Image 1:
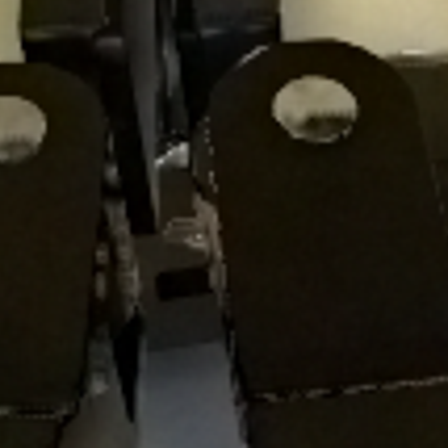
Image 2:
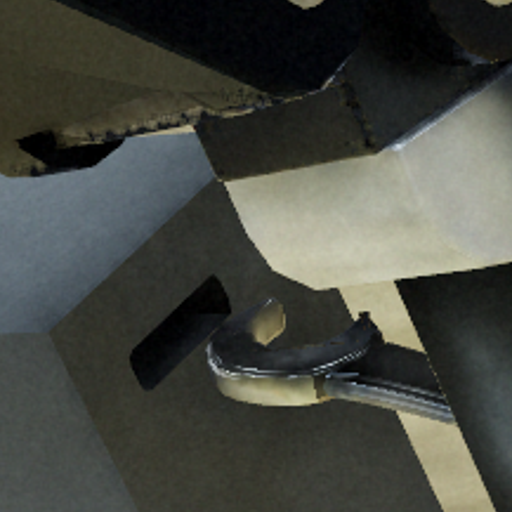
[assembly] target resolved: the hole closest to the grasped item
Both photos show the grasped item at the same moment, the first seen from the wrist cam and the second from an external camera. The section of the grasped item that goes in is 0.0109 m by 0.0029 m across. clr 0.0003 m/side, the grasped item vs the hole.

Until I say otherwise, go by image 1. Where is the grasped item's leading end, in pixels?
(209, 244)
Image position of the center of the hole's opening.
(215, 277)
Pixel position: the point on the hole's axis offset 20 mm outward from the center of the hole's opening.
(185, 139)
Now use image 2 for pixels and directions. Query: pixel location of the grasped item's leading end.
(228, 333)
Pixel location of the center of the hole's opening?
(180, 333)
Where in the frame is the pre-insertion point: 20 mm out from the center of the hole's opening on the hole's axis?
(376, 326)
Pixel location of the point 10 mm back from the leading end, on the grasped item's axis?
(329, 361)
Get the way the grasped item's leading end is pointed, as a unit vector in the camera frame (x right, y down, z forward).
[-0.75, -0.24, 0.62]
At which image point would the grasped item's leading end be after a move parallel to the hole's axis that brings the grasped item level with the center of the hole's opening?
(180, 334)
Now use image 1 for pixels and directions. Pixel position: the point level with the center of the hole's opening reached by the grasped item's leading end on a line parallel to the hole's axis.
(216, 276)
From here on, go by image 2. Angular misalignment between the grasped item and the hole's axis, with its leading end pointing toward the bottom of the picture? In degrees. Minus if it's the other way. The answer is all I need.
-13
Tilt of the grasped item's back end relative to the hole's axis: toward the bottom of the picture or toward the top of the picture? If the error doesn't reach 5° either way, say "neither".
down
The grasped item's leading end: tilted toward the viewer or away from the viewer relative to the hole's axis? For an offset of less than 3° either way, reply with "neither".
toward
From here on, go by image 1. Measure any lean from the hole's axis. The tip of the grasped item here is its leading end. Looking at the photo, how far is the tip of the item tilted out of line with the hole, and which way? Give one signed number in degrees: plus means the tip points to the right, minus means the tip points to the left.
-5°
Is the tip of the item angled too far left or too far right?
Too far left
